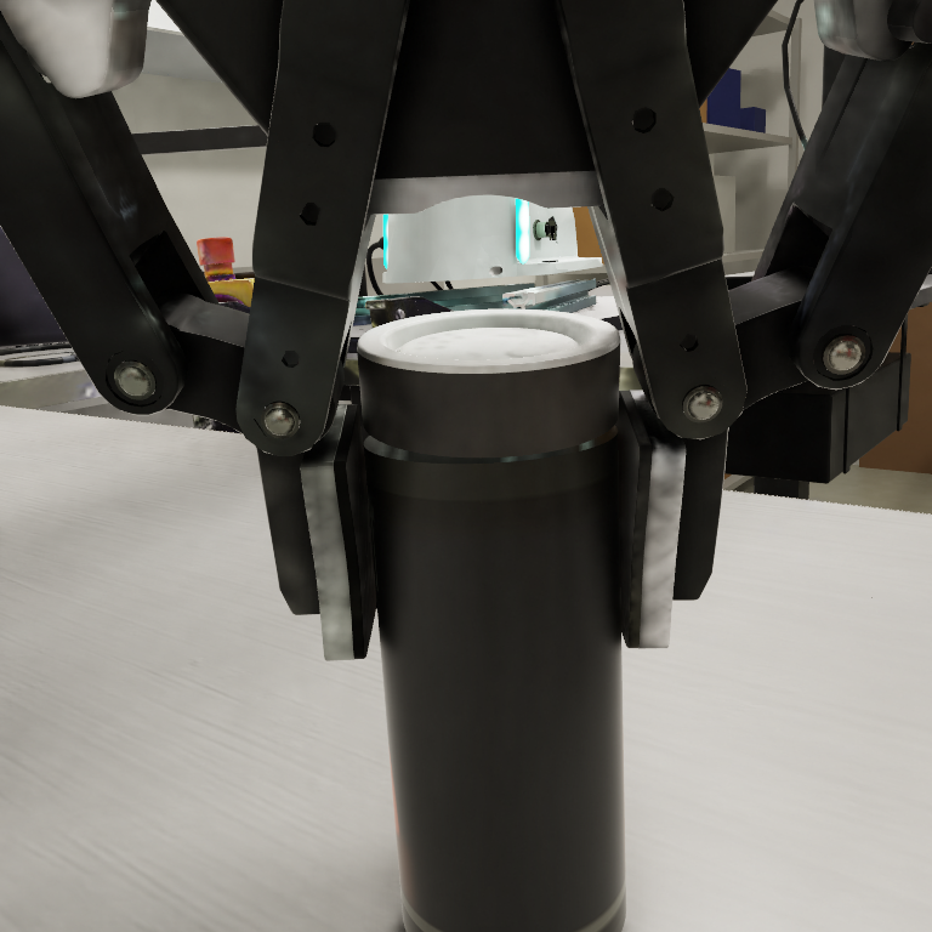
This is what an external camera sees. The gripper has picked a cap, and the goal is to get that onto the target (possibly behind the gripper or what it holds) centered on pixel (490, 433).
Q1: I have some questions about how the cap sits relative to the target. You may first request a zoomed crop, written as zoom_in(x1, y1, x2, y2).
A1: zoom_in(260, 170, 710, 620)
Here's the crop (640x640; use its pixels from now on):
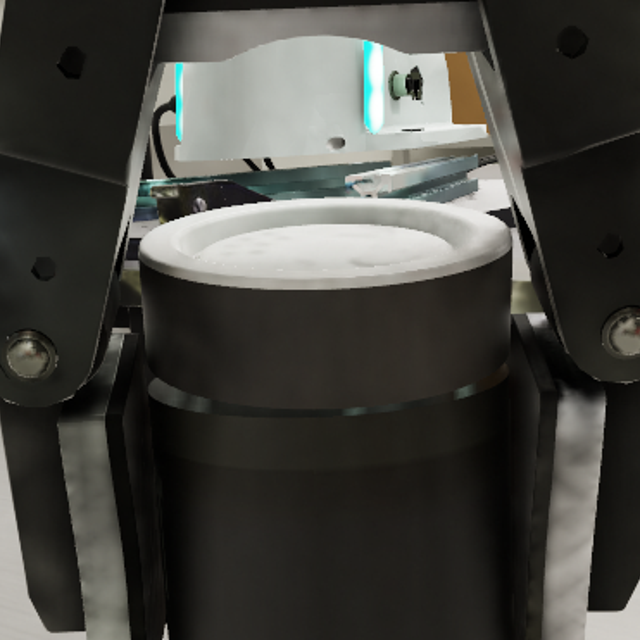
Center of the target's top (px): [327, 374]
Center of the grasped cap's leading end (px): [327, 347]
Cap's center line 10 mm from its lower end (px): [324, 259]
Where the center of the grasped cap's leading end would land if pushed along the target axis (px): [328, 373]
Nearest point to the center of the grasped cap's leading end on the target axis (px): [326, 348]
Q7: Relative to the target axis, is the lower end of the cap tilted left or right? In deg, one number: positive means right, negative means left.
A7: -1
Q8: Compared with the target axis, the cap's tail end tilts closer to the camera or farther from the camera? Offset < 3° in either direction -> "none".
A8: Closer
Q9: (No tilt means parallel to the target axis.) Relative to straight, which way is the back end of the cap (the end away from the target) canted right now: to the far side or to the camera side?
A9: Camera side
